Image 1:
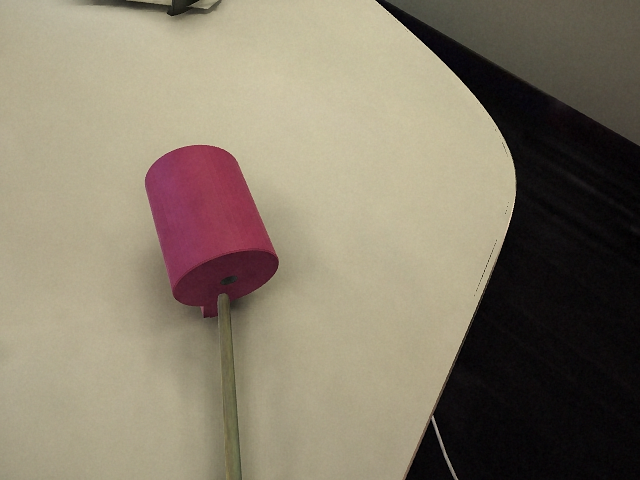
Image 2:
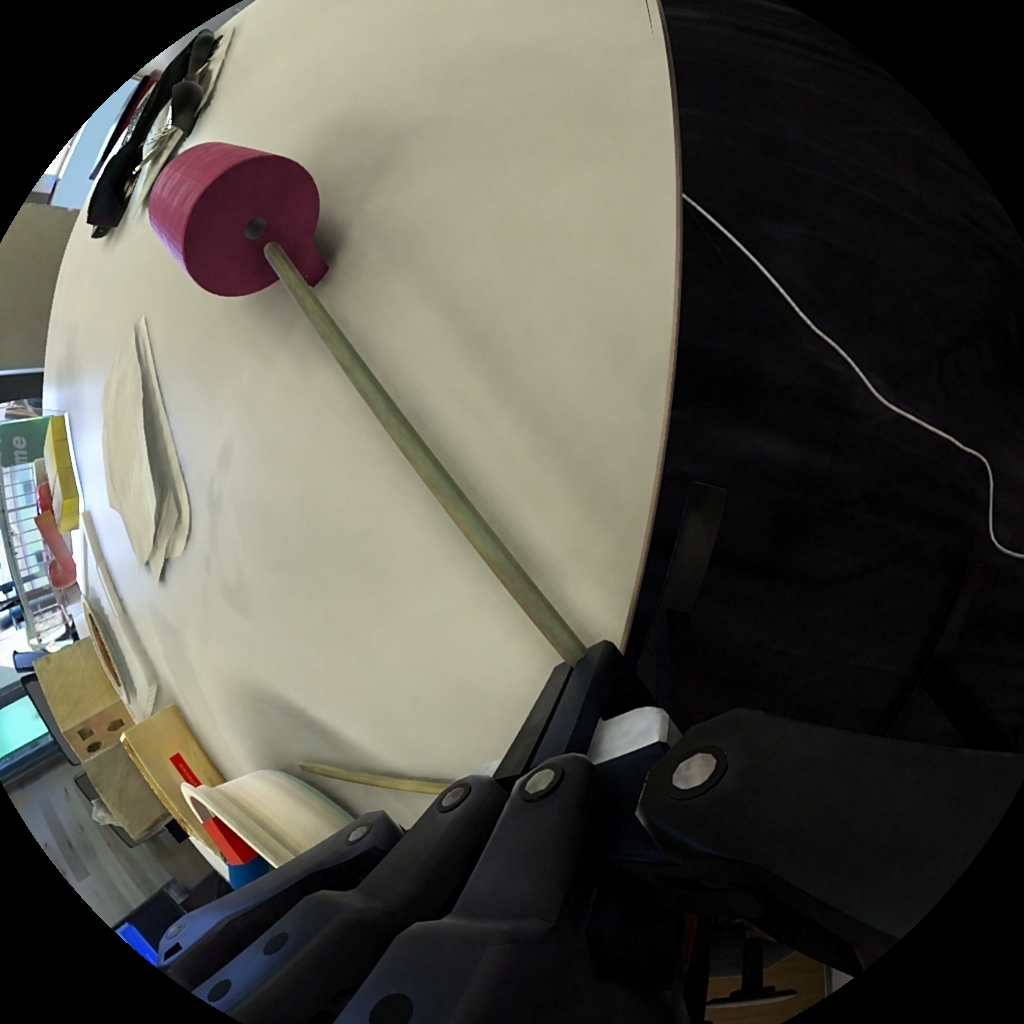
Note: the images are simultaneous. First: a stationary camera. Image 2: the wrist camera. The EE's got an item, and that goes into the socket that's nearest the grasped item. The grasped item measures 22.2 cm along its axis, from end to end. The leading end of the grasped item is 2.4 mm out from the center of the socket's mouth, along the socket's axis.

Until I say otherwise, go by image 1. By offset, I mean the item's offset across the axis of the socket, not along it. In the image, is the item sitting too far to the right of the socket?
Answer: No

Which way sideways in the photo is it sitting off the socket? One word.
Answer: left

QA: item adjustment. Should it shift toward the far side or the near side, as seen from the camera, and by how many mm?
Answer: Near side, 5.4 mm

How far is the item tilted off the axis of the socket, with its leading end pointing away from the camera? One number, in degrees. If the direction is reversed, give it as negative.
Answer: -1

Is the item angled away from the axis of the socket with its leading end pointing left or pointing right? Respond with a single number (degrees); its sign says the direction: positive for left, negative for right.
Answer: -13
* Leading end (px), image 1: [223, 294]
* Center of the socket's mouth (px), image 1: [229, 280]
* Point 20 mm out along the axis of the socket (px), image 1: [245, 328]
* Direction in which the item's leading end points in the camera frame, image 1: [-0.18, -0.87, 0.46]
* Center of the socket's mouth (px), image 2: [255, 228]
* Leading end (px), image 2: [269, 246]
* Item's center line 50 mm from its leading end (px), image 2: [354, 367]
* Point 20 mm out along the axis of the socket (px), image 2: [287, 249]
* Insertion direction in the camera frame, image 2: [-0.75, -0.66, 0.11]
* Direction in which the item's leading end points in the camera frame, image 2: [-0.61, -0.79, -0.02]
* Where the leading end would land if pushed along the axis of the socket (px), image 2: [266, 244]
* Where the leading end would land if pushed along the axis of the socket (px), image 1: [221, 289]

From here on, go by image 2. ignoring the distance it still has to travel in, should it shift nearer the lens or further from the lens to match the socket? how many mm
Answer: nearer the lens, 6.3 mm
